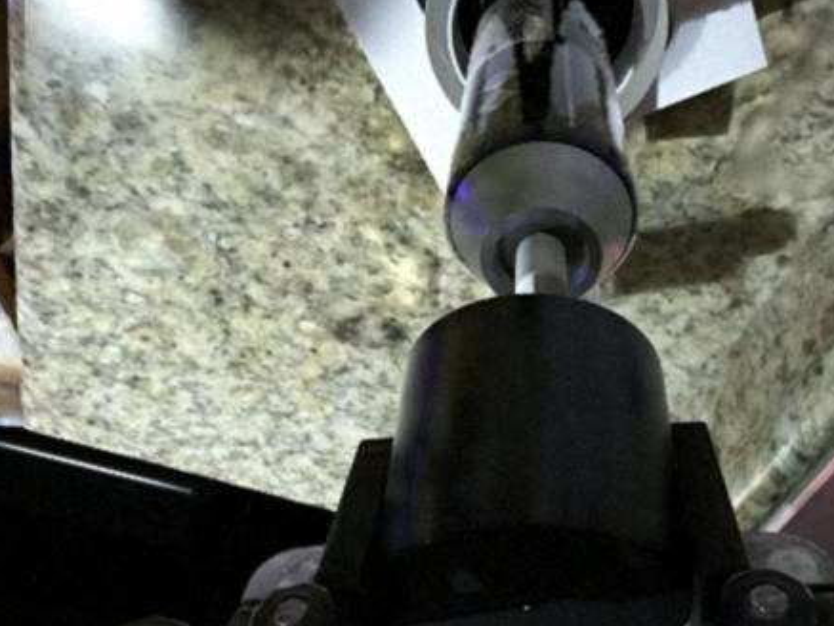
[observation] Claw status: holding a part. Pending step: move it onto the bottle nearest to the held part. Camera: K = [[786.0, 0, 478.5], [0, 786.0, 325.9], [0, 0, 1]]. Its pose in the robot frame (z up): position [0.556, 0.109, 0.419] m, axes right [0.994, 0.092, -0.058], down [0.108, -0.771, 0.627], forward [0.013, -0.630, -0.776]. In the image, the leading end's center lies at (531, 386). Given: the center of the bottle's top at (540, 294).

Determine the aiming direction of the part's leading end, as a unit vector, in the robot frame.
[-0.02, 0.11, -0.99]
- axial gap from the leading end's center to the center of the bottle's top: 31.2 mm
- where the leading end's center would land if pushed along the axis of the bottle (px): (532, 293)
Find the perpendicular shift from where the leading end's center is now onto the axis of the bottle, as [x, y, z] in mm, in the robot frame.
[1.9, 0.0, 0.0]
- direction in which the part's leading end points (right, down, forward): [0.05, -0.71, 0.70]
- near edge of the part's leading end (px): (531, 292)
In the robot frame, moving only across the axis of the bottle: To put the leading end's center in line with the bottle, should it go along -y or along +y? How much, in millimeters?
0.0 mm
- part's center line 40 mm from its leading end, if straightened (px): (530, 557)
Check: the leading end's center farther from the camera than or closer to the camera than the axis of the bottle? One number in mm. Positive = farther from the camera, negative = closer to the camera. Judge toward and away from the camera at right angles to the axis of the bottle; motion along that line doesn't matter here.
-0.3
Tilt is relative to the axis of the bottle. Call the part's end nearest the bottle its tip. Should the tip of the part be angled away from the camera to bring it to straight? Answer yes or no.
yes
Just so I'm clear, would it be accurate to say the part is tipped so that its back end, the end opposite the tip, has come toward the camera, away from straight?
No
